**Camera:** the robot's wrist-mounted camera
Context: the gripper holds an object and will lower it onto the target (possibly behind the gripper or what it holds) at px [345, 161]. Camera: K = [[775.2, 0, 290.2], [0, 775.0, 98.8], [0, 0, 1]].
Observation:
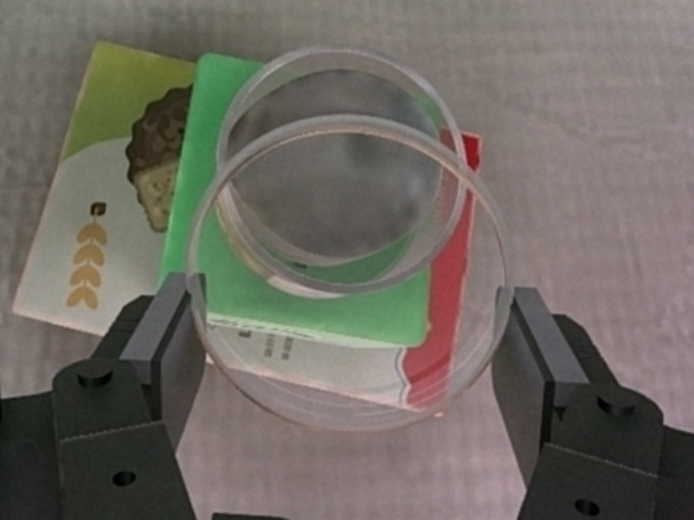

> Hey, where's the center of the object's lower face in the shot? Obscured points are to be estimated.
(347, 263)
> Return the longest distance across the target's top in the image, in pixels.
260
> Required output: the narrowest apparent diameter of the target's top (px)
245
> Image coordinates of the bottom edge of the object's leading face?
(353, 436)
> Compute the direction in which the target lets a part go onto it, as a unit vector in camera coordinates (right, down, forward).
[-0.15, 0.31, 0.94]
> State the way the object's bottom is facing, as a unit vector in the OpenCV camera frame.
[0.03, 0.57, 0.82]
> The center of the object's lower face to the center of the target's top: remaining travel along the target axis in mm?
18.3 mm
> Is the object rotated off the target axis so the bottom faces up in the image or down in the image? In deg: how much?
16.6 degrees down
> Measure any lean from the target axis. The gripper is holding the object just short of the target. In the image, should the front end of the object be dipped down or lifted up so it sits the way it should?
up
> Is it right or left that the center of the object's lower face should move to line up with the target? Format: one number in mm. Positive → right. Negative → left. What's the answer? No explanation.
4.3
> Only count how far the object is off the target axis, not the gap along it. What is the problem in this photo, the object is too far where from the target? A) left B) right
A
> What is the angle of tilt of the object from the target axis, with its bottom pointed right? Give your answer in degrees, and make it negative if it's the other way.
9.6
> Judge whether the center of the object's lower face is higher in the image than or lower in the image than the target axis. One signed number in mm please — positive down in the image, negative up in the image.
25.1
